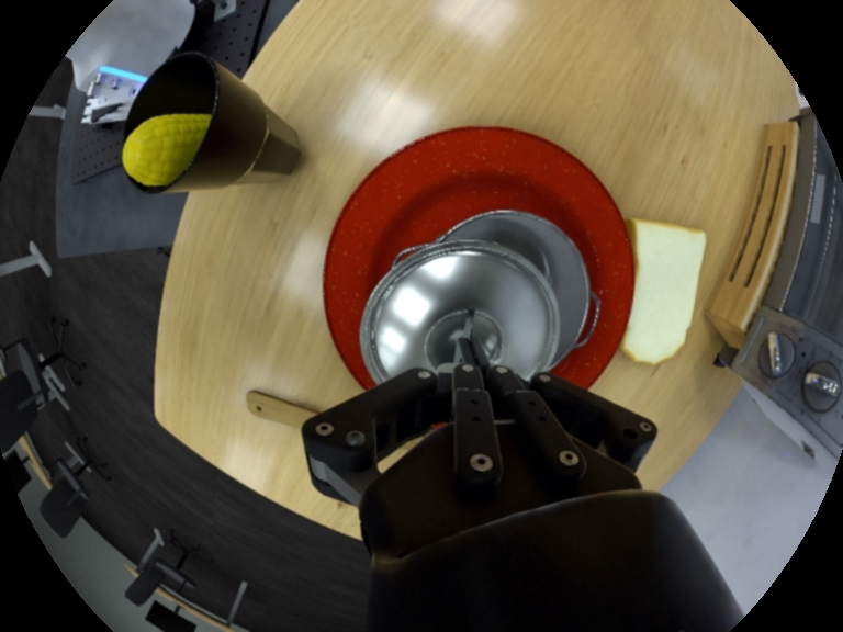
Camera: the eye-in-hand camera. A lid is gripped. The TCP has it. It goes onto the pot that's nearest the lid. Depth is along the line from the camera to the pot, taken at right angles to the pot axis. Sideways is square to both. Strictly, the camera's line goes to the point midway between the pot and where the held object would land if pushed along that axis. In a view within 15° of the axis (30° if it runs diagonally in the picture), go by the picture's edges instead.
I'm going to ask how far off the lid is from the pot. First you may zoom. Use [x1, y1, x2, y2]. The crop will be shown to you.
[300, 100, 720, 520]
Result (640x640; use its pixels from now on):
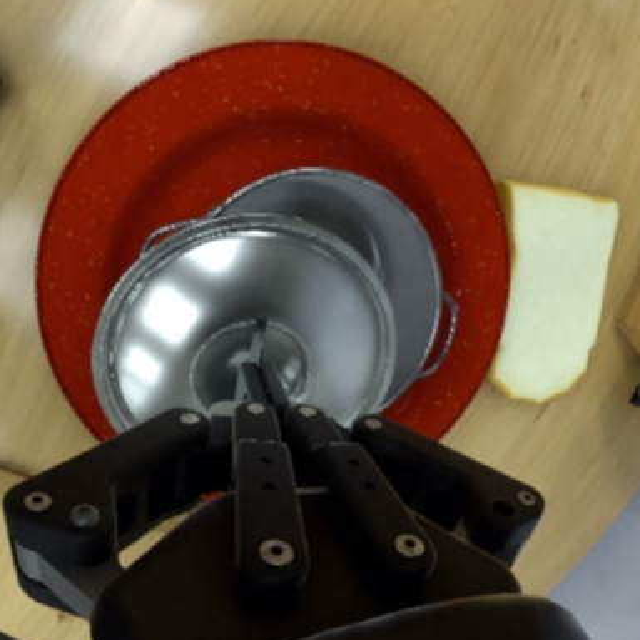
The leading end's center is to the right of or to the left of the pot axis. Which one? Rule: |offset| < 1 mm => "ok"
left
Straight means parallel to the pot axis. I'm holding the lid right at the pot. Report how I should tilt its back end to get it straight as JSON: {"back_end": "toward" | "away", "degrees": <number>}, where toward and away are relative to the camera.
{"back_end": "toward", "degrees": 6}
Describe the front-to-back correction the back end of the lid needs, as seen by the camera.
Leaning toward the camera
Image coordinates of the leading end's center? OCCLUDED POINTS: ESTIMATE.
(248, 365)
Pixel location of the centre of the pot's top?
(316, 316)
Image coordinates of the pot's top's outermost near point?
(247, 184)
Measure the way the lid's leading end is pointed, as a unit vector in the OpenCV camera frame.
[-0.01, -0.41, 0.91]
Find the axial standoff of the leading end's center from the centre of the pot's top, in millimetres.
11.3 mm
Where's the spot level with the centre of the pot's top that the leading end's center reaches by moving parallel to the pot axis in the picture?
(245, 355)
